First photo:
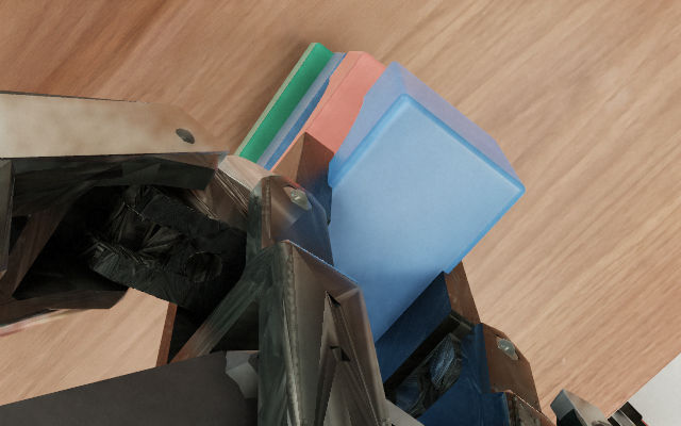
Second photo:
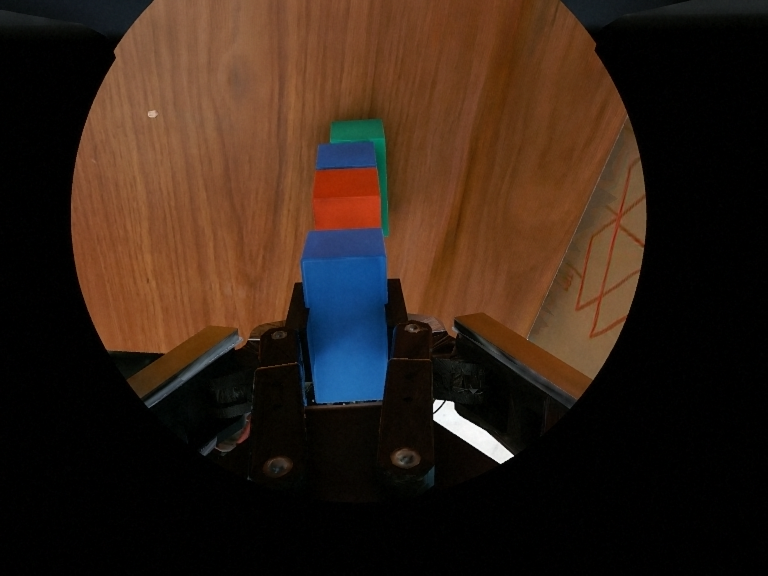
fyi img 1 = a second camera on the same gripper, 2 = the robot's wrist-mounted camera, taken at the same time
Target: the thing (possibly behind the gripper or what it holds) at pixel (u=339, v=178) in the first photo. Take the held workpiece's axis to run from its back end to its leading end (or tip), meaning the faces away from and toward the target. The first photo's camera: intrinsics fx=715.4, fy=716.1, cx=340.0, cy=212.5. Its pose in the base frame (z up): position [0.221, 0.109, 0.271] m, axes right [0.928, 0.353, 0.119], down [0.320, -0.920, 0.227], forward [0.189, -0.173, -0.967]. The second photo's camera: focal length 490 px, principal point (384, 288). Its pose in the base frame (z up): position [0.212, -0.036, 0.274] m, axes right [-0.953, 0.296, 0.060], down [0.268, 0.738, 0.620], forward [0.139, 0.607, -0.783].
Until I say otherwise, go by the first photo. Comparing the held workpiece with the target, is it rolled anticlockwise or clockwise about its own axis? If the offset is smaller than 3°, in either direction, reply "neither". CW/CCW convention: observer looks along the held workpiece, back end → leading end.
neither

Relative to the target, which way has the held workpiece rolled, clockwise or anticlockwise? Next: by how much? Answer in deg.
0°

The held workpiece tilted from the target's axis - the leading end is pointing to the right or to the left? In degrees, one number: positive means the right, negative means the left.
8

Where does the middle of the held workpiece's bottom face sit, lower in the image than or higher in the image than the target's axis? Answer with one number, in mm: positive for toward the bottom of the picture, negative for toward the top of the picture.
0.6

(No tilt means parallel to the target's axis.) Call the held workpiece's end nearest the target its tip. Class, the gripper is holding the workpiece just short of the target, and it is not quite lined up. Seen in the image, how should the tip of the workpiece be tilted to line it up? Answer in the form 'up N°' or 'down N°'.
down 10°

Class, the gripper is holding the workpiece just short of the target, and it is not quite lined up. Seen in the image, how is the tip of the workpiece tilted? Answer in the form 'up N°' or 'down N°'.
up 10°
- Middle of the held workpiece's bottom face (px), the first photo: (357, 204)
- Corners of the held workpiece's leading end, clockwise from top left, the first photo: (393, 57), (497, 140), (327, 330), (228, 263)
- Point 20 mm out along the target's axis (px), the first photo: (349, 193)
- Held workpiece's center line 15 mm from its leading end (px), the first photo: (358, 232)
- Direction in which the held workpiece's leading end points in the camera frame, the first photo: [0.02, -0.39, 0.92]
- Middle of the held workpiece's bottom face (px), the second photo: (349, 297)
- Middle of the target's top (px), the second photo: (350, 256)
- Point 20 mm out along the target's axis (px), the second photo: (350, 283)
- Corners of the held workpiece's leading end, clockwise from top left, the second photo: (307, 229), (382, 226), (386, 357), (320, 360)
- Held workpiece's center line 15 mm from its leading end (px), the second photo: (349, 315)
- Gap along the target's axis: 29.9 mm
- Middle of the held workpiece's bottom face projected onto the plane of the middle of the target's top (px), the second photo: (349, 256)
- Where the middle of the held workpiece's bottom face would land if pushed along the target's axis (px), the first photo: (341, 180)

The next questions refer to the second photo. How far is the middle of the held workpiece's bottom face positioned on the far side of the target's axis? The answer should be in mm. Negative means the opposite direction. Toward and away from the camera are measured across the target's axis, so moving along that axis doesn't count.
-0.2

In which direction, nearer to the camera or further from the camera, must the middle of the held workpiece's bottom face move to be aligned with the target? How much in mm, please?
Further, 0.2 mm
